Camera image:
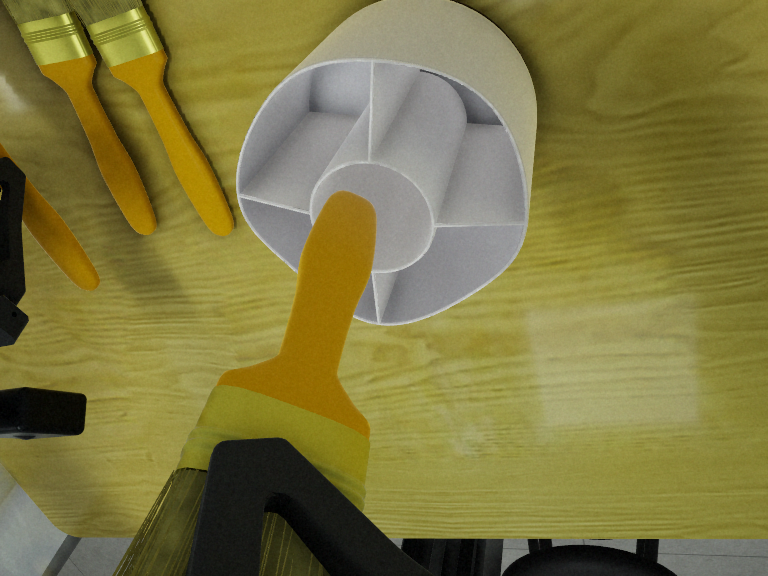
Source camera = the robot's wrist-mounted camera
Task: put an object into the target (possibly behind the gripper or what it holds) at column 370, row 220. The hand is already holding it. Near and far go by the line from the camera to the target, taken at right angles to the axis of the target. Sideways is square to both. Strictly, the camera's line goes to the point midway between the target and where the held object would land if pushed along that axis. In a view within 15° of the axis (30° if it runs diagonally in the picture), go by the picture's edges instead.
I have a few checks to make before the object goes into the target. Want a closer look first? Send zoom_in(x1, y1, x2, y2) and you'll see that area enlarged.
zoom_in(200, 0, 520, 320)
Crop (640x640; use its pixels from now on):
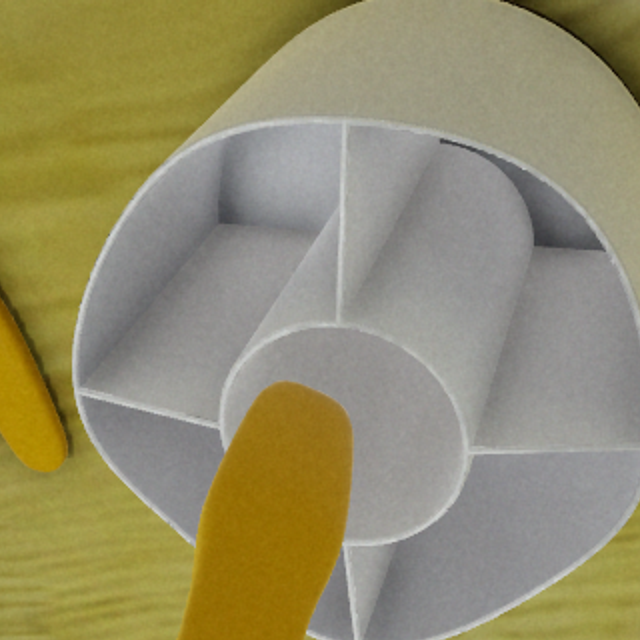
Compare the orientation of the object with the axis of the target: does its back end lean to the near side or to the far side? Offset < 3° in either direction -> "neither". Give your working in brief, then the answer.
Leading end at (309, 398)
50 mm back along its center line: (269, 538)
If it were straight, that would be at (227, 551)
The difference has a component of 28.5 px to the near side
At about 5.12 px/mm, that's 28.5 / 5.12 = 5.6 mm
Its back end leans asin(5.6 / 50) = 6° that way, so its leading end points to the far side
Answer: near side
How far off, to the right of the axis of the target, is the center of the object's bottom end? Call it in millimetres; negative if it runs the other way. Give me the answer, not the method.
-9.1
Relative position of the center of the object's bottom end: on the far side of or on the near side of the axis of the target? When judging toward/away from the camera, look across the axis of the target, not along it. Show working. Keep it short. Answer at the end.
Leading end at (309, 398), target at (341, 440)
Gap along the axis ≈ 16.4 mm
Pushed straight in, it lands at (330, 358)
Its miss has a component of 67.7 px to the near side
Scale that way ≈ 4.36 px/mm
Offset = 67.7 / 4.36 = 15.5 mm
Answer: near side
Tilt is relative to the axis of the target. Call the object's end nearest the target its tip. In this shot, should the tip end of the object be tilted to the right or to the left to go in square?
It should be tilted to the right.
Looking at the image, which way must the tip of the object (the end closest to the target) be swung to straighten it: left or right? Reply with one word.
right
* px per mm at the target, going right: 5.0
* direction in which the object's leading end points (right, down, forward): [0.08, -0.53, 0.84]
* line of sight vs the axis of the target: 33°
